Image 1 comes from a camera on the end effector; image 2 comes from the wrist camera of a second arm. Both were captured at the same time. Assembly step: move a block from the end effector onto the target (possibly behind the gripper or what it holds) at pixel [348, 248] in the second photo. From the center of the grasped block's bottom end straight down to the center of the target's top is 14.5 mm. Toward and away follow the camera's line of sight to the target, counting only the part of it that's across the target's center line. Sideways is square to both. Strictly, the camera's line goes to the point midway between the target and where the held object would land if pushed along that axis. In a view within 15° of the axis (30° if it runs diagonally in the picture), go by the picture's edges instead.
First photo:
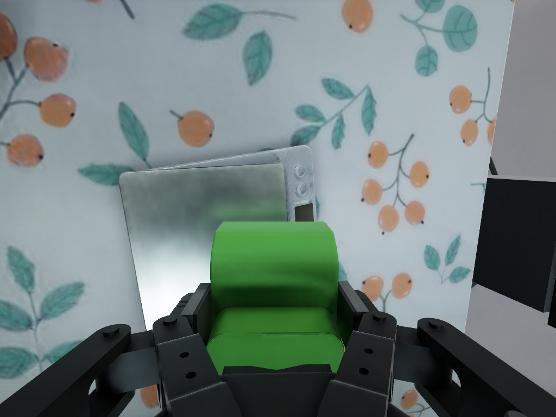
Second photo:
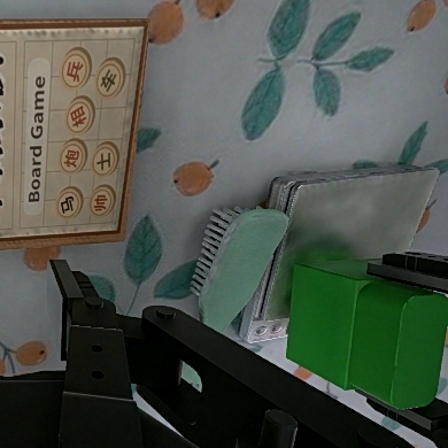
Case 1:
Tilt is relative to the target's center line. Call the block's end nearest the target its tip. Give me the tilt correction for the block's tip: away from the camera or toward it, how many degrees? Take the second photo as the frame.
Toward the camera, 7°
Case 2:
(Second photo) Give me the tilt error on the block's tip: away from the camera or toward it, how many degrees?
Away from the camera, 7°
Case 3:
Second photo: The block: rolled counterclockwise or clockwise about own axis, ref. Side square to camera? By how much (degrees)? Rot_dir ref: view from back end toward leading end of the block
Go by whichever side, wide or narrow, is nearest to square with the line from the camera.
counterclockwise, 21°
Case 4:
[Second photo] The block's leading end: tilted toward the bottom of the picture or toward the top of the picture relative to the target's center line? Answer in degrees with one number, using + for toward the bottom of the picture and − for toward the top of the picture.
12
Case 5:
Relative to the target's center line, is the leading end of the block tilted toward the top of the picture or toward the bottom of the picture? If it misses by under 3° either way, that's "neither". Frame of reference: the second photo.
down
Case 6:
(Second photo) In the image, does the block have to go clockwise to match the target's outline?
No.
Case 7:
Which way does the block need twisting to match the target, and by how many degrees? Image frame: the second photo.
Counterclockwise, 5°
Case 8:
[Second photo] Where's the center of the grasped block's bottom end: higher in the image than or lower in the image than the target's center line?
lower
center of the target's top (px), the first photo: (216, 246)
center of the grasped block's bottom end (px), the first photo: (273, 270)
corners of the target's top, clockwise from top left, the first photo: (115, 172), (284, 158), (294, 304), (145, 337)
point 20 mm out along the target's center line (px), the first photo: (218, 256)
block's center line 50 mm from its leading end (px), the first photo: (274, 314)
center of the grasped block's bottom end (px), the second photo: (332, 307)
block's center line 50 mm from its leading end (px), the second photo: (426, 341)
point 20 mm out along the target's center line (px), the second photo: (380, 263)
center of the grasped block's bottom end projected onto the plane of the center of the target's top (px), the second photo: (313, 295)
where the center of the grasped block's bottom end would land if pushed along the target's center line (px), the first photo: (268, 262)
